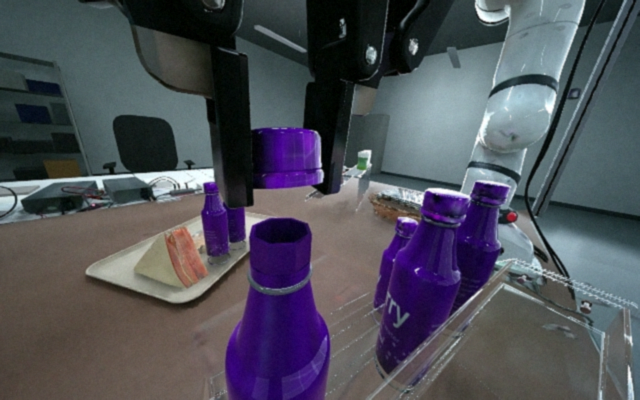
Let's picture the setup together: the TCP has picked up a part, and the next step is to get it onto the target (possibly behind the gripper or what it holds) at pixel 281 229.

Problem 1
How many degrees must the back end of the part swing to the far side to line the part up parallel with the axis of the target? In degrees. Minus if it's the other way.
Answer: -7

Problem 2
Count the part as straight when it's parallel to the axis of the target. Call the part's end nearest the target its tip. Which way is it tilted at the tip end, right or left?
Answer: right

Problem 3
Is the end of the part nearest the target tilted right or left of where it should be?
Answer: right
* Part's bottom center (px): [283, 182]
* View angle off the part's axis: 84°
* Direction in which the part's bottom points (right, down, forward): [0.04, 0.98, 0.21]
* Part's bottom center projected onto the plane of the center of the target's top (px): [283, 227]
